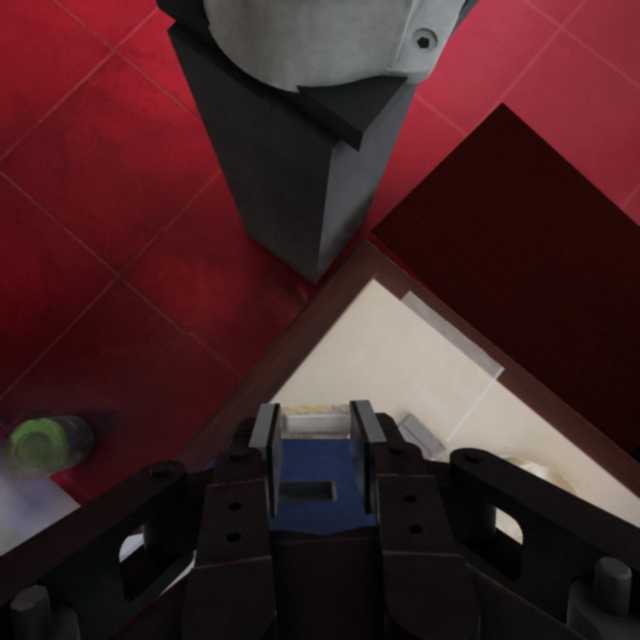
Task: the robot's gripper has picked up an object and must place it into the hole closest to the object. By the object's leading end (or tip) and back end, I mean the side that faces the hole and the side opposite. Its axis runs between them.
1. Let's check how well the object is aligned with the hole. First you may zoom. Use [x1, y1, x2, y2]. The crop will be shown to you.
[230, 390, 450, 610]
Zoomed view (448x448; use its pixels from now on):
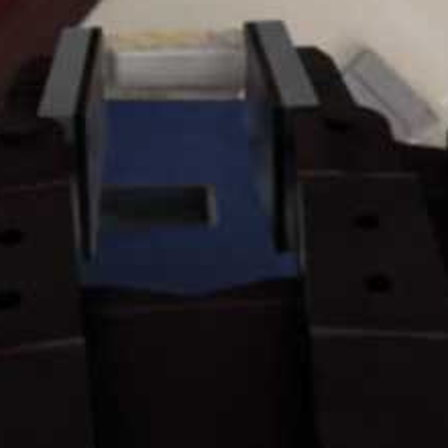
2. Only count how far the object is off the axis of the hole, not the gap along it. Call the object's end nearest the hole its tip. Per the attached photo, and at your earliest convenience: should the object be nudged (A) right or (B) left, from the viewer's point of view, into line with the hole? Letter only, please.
B
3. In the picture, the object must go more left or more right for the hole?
More left
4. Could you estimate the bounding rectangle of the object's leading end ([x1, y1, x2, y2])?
[103, 78, 241, 106]
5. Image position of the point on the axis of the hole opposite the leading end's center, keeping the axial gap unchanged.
x=130, y=65
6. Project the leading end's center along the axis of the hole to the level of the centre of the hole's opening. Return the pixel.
x=172, y=237
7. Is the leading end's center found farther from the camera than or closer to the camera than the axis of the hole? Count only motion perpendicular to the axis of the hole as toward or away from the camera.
Closer
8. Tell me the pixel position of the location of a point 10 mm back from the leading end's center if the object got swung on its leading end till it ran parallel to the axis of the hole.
x=172, y=45
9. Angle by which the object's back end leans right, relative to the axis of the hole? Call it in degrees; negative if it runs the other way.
0
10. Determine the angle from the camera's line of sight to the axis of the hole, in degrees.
47 degrees
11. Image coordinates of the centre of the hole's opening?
x=132, y=206
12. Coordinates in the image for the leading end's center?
x=172, y=92
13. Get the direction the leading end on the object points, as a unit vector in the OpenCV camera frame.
[0.00, 0.91, 0.41]
